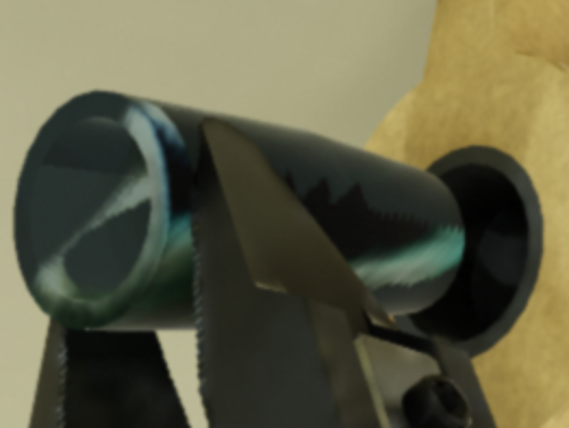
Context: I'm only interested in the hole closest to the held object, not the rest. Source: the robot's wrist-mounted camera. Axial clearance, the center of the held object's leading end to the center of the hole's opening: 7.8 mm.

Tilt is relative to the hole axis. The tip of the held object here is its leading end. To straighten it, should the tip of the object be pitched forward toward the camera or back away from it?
The tip should be pitched forward toward the camera.
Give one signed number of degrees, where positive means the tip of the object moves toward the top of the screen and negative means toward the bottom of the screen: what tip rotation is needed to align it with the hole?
-6
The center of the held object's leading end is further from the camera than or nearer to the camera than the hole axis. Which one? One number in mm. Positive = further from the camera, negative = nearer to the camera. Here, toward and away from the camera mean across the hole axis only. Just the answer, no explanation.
2
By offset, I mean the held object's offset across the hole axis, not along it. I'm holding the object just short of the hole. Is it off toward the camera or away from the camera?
It's off away from the camera.
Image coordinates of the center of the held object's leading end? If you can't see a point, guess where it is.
(403, 239)
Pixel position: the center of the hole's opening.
(459, 251)
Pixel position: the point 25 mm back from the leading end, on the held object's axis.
(272, 227)
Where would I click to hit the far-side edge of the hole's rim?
(400, 235)
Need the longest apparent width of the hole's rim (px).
183
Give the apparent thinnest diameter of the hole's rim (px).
128
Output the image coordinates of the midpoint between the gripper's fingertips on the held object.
(152, 181)
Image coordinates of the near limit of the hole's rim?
(524, 269)
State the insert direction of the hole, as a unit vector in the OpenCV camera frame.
[0.74, 0.25, 0.62]
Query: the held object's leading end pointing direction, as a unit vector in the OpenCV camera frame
[0.63, 0.12, 0.77]
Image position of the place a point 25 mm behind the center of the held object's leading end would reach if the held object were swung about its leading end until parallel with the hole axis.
(249, 197)
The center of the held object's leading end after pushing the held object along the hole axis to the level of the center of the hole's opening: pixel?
(446, 251)
